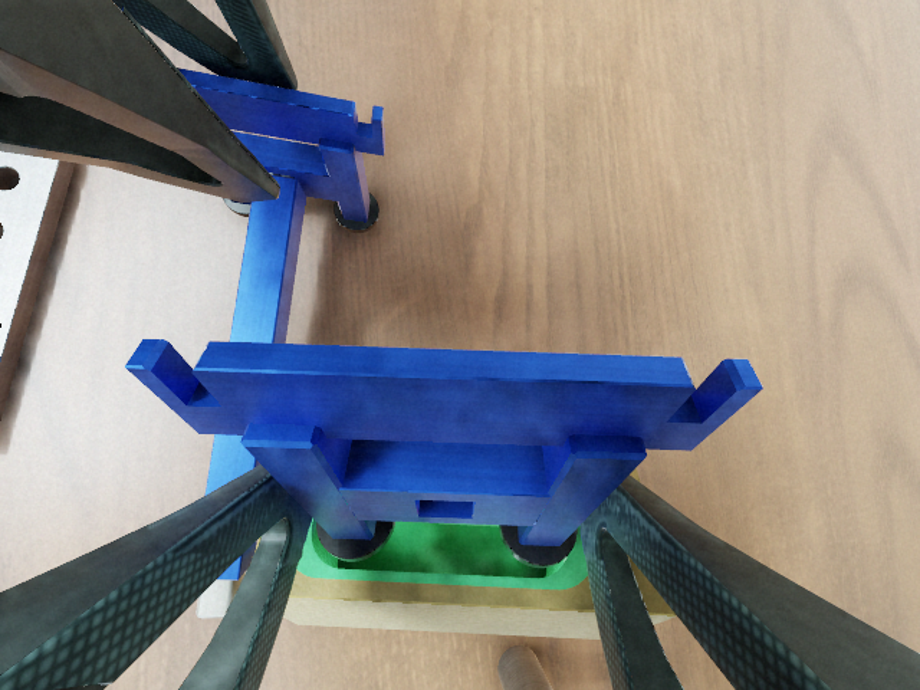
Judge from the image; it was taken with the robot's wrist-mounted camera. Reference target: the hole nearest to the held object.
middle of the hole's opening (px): (441, 526)
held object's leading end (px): (447, 522)
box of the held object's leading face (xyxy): [320, 482, 573, 567]
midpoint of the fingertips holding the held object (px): (446, 477)
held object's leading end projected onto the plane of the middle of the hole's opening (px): (447, 527)
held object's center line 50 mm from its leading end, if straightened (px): (447, 438)
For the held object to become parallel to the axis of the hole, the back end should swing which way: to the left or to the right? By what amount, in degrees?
0°
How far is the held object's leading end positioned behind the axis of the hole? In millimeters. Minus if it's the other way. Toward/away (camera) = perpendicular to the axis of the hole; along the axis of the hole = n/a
-0.3
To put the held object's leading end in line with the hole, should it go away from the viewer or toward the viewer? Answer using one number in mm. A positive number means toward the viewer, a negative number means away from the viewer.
-0.3
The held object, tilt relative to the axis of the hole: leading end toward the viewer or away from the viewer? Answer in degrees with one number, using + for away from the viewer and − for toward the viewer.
3
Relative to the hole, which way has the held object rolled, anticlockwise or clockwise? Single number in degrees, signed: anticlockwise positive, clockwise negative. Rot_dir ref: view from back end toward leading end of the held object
1
